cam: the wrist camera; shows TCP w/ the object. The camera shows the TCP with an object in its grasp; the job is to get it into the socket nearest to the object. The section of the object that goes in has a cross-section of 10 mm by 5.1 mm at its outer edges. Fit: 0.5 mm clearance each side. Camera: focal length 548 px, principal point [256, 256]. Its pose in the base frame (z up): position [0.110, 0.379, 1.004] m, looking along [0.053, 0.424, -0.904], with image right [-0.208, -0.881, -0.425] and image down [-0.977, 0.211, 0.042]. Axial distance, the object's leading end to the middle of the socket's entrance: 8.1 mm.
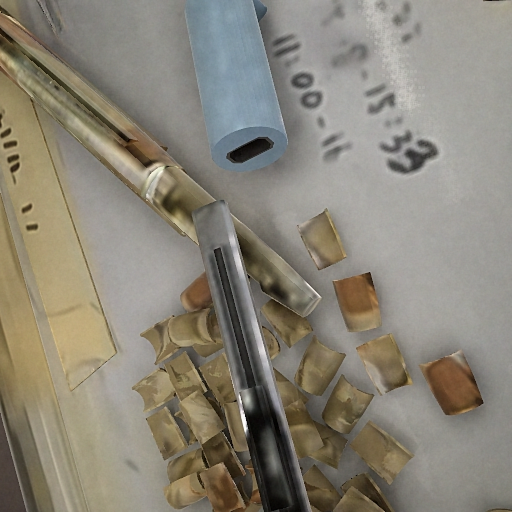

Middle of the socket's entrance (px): [249, 150]
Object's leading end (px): [209, 208]
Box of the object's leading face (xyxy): [191, 199, 227, 216]
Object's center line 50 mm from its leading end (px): [255, 388]
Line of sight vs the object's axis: 63.0°
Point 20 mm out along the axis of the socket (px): [264, 218]
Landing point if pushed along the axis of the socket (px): [205, 183]
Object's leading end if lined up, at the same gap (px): [255, 176]
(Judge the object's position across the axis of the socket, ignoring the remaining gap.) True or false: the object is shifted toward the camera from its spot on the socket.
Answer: False
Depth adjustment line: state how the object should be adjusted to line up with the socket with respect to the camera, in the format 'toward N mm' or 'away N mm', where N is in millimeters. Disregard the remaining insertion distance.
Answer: toward 11.8 mm
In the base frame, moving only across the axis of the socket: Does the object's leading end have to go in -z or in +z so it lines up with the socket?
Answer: +z
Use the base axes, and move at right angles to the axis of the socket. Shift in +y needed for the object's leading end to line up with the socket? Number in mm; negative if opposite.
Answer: -17.1
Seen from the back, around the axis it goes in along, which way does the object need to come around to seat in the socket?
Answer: Counterclockwise
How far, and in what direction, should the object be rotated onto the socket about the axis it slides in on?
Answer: 11.5 degrees counterclockwise
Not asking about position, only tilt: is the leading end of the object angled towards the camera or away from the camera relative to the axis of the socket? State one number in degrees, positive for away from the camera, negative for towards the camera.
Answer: -1.2
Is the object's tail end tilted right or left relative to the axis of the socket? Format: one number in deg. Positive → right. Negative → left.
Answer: 3.9
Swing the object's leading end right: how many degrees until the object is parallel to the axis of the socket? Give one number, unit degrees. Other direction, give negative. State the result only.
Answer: 3.9
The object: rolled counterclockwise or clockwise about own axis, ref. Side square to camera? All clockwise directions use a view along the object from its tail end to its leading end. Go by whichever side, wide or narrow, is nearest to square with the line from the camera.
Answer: Counterclockwise
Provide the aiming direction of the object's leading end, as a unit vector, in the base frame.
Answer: [0.95, 0.19, -0.25]
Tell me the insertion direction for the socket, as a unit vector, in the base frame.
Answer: [0.94, 0.13, -0.30]
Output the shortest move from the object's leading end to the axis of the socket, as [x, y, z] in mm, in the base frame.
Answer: [3.7, -17.1, 4.0]
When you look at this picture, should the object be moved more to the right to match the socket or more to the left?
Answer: right
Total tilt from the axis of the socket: 4.1°
